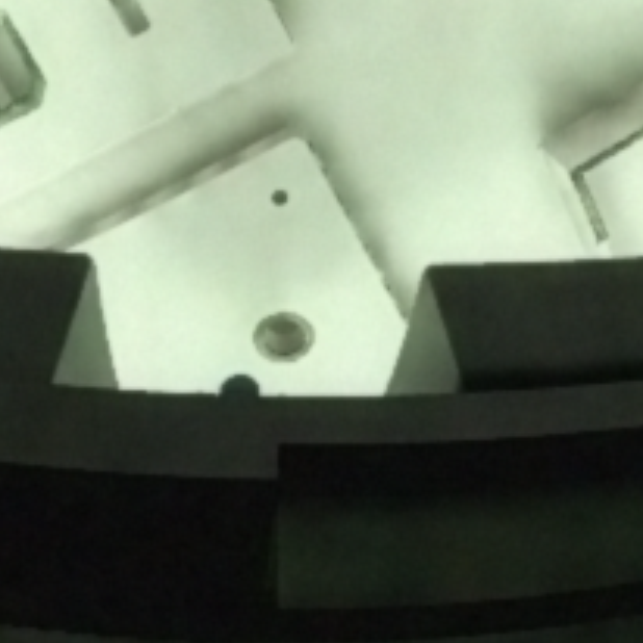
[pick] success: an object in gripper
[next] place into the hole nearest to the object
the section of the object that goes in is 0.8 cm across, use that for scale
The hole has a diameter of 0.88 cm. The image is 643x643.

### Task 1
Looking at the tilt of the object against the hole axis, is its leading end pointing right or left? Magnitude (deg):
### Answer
Can't tell exactly from this view: somewhere between 23° left and 18° right. I'd look again from closer, or from another side.
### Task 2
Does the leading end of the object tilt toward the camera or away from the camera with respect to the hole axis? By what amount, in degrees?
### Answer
Unclear from this view: somewhere between 7° toward and 34° away. A closer look or another angle would help.
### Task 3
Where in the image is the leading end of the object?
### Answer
(239, 391)
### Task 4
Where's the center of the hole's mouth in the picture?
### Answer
(284, 337)
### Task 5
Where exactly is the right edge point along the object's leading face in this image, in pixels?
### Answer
(260, 390)
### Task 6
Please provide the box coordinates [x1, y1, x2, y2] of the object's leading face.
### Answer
[219, 373, 260, 409]
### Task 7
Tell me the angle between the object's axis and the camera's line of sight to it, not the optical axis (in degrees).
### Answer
24
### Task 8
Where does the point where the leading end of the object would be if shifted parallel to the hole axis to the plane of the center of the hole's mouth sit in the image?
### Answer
(239, 349)
